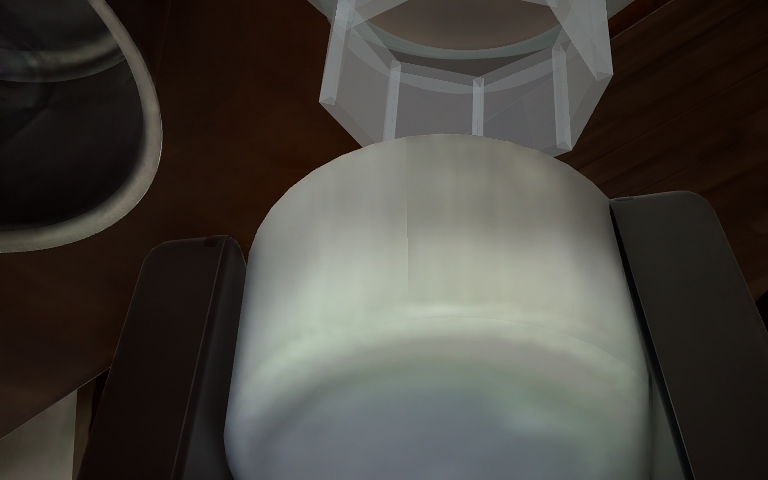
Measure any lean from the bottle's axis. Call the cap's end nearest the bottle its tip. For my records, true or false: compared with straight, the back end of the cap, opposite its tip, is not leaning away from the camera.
True
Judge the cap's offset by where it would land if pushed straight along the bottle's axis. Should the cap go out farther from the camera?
No
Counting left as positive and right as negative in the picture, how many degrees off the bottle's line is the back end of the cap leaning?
-4°
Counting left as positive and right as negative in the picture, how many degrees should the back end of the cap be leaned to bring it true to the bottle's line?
4°
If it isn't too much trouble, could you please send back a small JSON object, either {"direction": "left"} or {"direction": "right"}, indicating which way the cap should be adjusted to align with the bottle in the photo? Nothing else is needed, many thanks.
{"direction": "right"}
